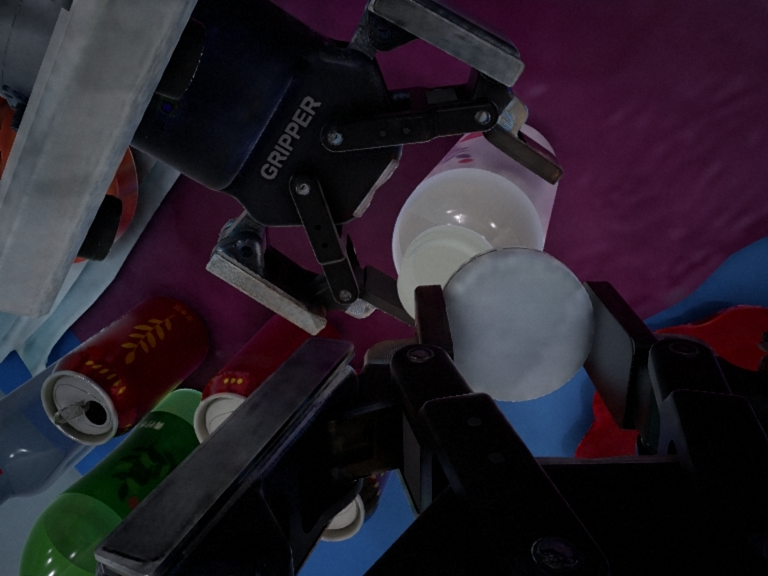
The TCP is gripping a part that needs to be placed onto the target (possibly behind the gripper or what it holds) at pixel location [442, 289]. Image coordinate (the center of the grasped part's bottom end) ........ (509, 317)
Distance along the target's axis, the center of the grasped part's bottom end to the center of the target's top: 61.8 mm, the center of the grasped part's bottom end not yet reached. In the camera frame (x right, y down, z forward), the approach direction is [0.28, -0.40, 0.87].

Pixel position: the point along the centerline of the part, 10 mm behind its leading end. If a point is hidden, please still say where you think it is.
(515, 331)
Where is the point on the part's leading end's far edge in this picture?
(486, 382)
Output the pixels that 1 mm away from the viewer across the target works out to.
2.4
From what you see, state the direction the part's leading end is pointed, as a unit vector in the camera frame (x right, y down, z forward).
[0.04, -0.30, 0.95]
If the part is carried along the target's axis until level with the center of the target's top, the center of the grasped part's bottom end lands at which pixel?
(528, 239)
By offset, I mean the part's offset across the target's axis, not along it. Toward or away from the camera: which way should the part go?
Away from the camera
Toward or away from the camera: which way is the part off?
Toward the camera
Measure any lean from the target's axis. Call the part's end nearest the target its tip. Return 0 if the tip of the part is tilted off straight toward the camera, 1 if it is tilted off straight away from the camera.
1
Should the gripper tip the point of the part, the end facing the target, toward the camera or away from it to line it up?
Toward the camera
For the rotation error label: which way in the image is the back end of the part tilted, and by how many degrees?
Right, 11°
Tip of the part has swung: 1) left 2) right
1
